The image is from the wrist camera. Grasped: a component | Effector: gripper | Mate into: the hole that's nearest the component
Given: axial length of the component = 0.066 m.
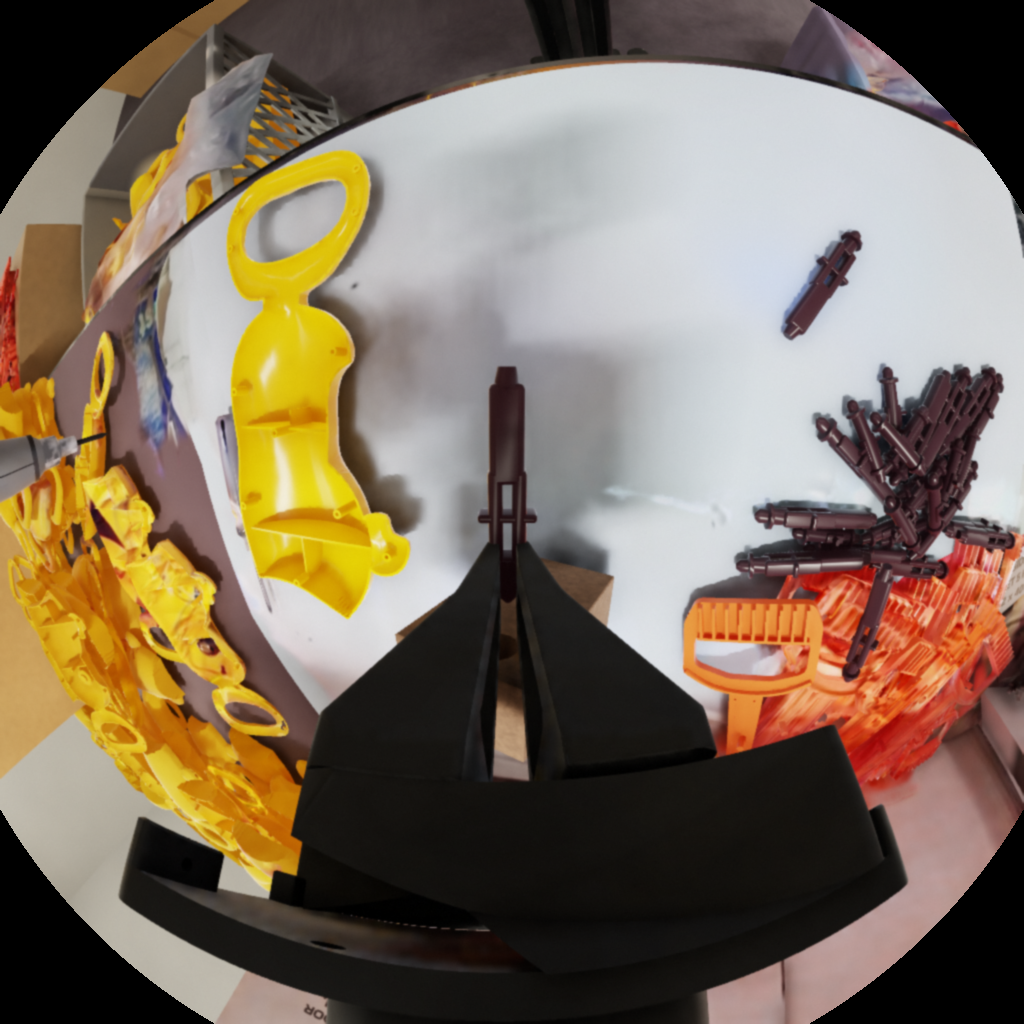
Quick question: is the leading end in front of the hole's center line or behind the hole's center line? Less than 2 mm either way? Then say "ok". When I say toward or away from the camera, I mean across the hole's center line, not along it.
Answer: behind

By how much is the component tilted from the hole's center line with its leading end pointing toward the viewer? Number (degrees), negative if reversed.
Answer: 0

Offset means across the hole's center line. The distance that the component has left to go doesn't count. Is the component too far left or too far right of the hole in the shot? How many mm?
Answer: Right, 3 mm

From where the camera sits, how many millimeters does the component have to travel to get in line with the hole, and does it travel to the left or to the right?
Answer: 3 mm, to the left
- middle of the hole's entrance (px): [498, 646]
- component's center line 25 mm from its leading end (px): [507, 522]
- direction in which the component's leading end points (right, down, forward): [0.00, 0.94, 0.35]
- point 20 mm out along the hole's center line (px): [497, 591]
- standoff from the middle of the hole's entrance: 15 mm
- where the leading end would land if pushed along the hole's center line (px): [507, 640]
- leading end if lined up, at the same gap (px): [497, 606]
